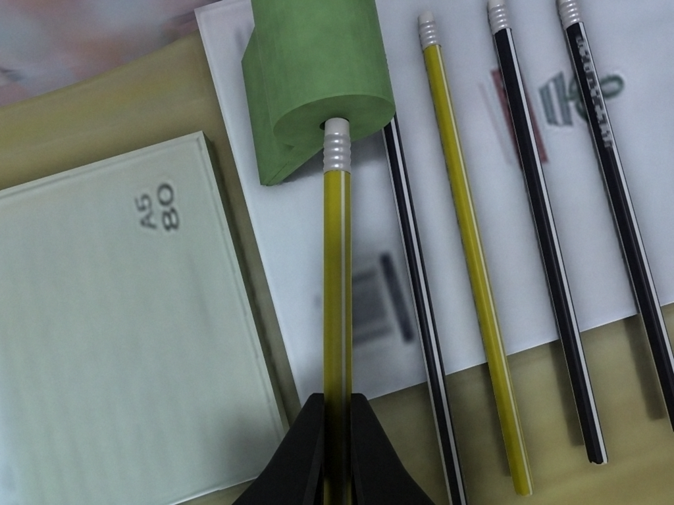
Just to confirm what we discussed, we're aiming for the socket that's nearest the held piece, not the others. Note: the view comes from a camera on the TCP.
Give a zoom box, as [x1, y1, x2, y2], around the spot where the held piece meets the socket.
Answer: [300, 90, 450, 240]
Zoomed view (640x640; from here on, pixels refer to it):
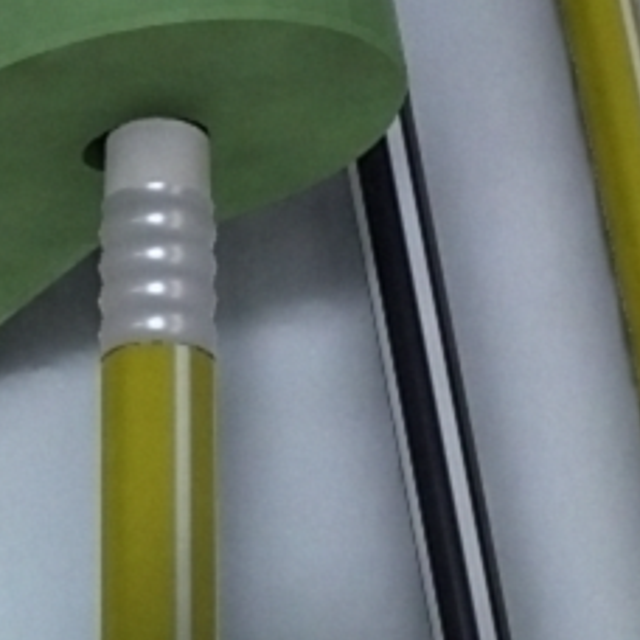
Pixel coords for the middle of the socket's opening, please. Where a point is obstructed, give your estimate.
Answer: (145, 146)
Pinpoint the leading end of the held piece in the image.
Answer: (157, 134)
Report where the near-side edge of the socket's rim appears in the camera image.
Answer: (140, 120)
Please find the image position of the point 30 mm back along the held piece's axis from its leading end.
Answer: (158, 591)
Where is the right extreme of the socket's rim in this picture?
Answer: (210, 134)
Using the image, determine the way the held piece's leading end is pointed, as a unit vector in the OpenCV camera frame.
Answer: [0.00, -0.99, 0.17]
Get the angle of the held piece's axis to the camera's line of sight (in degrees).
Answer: 63.9°
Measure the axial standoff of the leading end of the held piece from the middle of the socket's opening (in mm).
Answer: 1.1 mm
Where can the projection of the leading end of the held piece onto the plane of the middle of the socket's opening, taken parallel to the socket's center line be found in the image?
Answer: (154, 118)
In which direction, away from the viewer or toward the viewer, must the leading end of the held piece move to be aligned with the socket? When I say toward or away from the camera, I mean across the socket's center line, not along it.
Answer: away
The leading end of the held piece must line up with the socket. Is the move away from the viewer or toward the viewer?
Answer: away
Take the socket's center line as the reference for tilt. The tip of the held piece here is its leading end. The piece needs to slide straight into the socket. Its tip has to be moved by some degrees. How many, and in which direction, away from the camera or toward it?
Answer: 4.1 degrees, toward the camera.
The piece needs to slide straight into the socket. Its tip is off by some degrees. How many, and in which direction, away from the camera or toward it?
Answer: 4.1 degrees, away from the camera.
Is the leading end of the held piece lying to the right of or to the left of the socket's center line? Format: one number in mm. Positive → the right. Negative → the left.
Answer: 0.9
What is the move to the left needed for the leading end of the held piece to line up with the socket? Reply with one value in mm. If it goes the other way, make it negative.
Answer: 0.9
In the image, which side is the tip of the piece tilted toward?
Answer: Right
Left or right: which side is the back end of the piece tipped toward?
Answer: Left
